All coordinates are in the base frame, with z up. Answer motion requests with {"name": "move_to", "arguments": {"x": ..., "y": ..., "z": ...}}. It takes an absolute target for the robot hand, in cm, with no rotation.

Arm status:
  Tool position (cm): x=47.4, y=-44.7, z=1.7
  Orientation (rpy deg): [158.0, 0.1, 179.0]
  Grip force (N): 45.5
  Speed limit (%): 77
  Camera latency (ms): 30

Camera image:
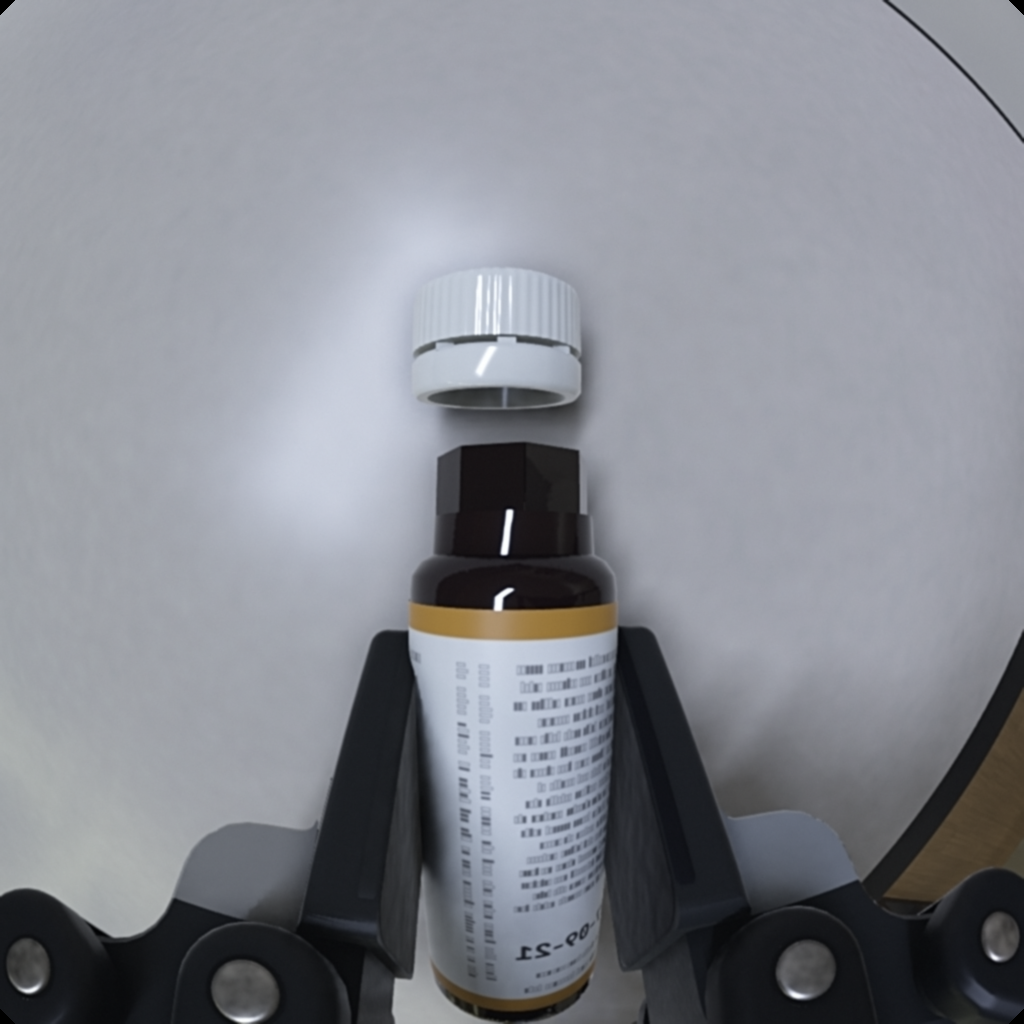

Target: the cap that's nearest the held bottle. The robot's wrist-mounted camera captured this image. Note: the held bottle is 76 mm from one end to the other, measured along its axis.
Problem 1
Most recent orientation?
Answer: [158.0, 0.1, 179.0]
